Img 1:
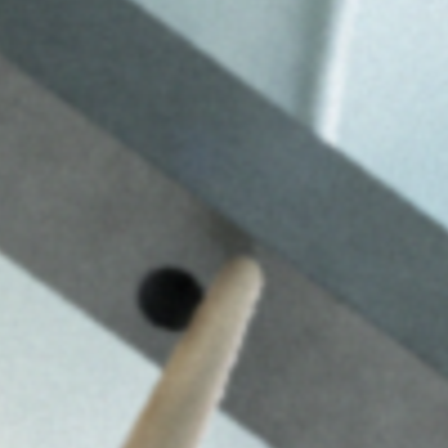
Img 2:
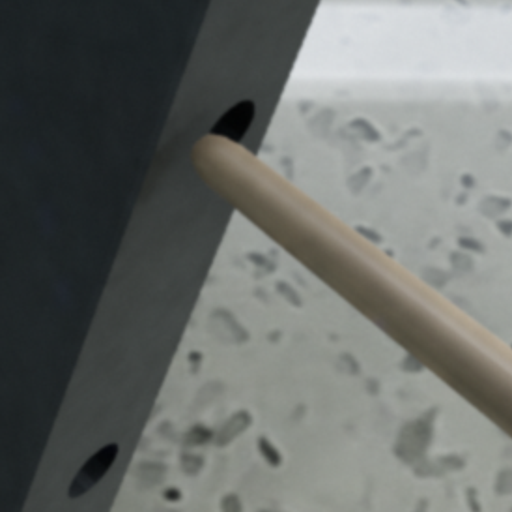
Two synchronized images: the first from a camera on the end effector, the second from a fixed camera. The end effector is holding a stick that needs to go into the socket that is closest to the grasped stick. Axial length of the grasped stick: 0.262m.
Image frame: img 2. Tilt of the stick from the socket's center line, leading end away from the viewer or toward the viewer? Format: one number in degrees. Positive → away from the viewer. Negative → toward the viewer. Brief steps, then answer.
If it were straight, the stick would be seen about 69° from end-on
It's seen about 61° from end-on
Its back end leans 69 - 61 = 8° toward the viewer, so its leading end points away from the viewer
Answer: 8
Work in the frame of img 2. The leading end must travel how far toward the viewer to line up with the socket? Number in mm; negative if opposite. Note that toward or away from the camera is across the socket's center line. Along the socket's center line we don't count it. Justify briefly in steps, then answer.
Img 2: leading end at [199, 145], socket at [227, 133]
Img 1: leading end at [244, 270], socket at [171, 299]
Let g be the gap along the axis, d the offset away from img 2's camera, and s the offset downward in img 2
s ≈ 2.0 mm
In img 2 it looks -1.0 mm out along the axis: 0.94 g + 0.35 d = -1.0
In img 1 it looks -6.1 mm out along the axis: 0.42 g + 0.75 d - 0.52 s = -6.1
Solving: g = 1.8 mm, d = -7.8 mm
Answer: -7.8
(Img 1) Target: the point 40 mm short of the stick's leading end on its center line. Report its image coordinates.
[173, 424]
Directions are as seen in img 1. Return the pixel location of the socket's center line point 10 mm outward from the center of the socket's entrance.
[137, 334]
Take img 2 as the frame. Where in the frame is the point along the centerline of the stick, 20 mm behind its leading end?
[406, 308]
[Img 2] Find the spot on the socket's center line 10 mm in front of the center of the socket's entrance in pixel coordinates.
[326, 214]
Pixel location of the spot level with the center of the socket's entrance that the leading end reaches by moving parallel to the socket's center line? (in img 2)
[179, 129]
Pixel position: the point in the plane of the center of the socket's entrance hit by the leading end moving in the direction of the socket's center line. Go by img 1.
[250, 263]
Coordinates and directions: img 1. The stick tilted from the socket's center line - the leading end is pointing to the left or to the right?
left
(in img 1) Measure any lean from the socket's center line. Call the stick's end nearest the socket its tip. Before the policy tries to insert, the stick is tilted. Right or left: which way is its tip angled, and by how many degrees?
Left, 8 degrees
